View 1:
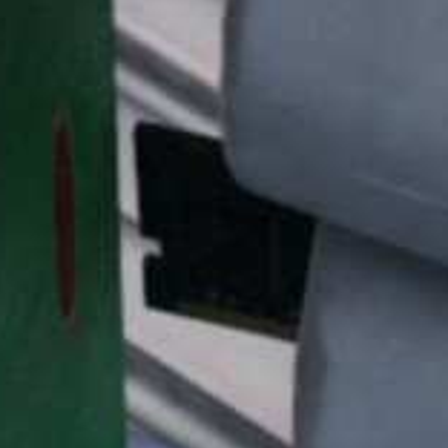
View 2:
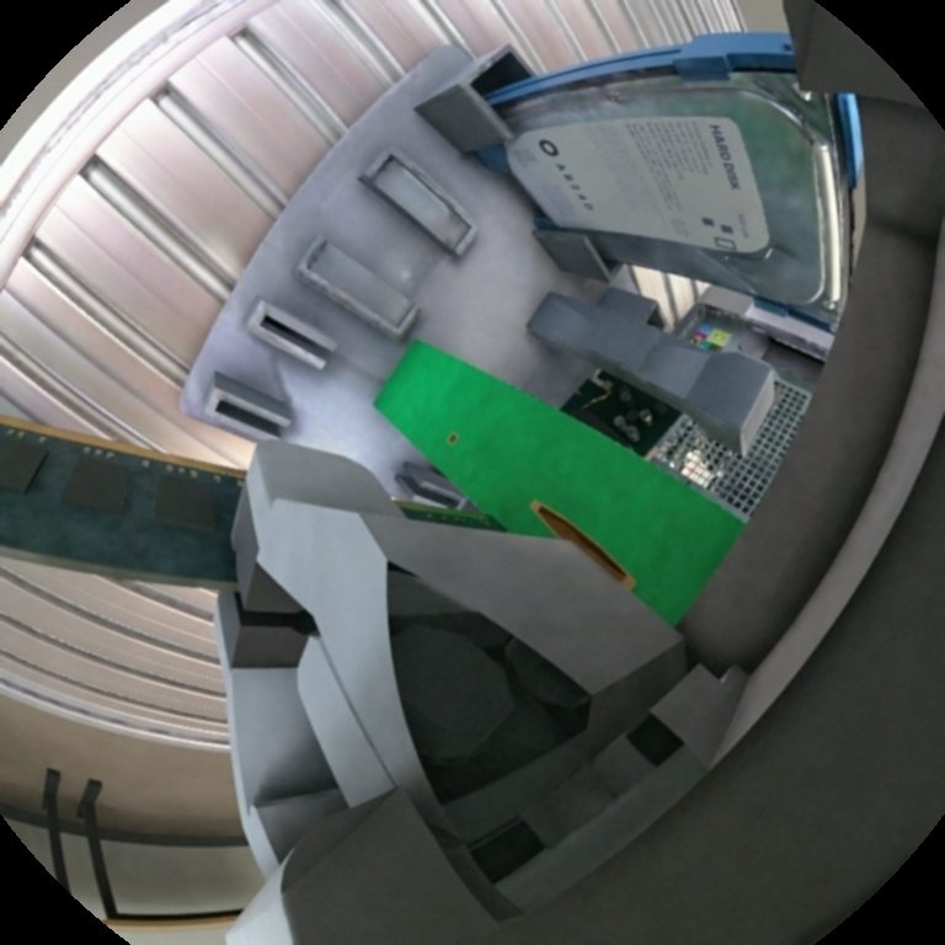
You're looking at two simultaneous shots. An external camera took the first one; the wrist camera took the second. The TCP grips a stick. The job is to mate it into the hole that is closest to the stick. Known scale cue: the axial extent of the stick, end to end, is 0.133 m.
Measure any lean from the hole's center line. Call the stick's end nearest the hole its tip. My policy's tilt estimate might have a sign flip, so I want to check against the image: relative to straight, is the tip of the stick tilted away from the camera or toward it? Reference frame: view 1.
The tip is tilted toward the camera.

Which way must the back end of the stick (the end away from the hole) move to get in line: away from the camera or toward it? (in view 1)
Toward it

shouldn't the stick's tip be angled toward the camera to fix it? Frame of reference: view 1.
no

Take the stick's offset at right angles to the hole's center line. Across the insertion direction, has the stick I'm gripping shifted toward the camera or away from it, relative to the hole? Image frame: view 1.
It has shifted away from the camera.

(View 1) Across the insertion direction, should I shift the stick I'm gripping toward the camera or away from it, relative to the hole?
I should shift it toward the camera.

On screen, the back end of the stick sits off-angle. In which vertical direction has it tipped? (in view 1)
Up

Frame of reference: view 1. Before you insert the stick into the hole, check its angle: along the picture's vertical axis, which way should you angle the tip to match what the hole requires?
Up

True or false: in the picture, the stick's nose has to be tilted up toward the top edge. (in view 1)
True

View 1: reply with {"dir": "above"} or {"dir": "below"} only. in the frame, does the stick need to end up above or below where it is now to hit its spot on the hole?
{"dir": "below"}
